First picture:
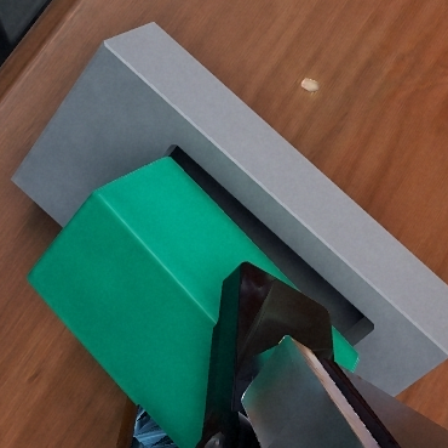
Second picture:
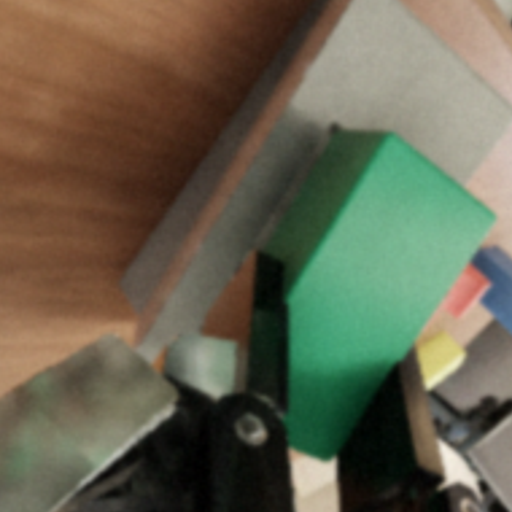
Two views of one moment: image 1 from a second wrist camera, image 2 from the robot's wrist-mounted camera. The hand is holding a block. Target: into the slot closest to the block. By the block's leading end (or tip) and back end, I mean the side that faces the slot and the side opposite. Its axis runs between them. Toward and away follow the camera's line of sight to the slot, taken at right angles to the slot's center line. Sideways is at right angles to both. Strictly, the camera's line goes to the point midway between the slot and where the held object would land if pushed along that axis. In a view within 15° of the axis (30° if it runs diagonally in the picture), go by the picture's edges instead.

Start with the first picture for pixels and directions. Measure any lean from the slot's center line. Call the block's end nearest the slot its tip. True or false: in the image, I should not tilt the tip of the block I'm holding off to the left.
False
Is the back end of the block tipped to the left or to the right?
left
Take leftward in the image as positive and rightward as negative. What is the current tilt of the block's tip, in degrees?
-7°
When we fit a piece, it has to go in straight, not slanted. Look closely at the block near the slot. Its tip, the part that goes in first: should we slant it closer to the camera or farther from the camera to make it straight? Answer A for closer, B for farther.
A
